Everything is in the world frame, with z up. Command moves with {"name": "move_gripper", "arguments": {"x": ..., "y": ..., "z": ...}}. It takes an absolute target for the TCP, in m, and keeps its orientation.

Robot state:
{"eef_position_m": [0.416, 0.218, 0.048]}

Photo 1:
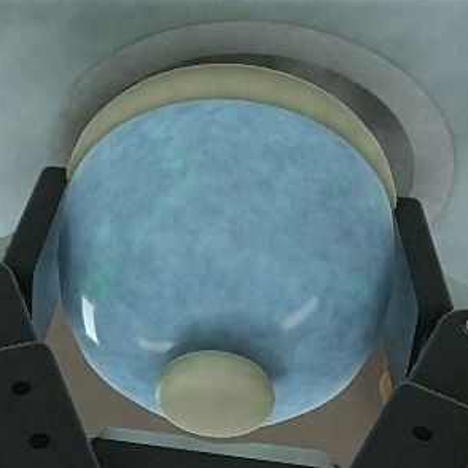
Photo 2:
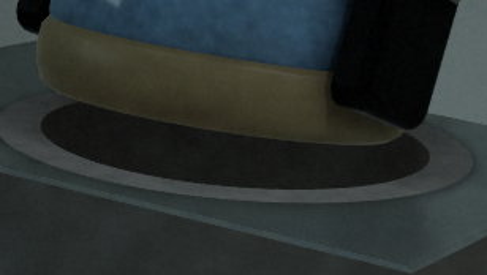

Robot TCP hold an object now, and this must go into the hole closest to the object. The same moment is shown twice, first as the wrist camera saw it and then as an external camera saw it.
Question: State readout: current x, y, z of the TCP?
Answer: [0.416, 0.218, 0.048]
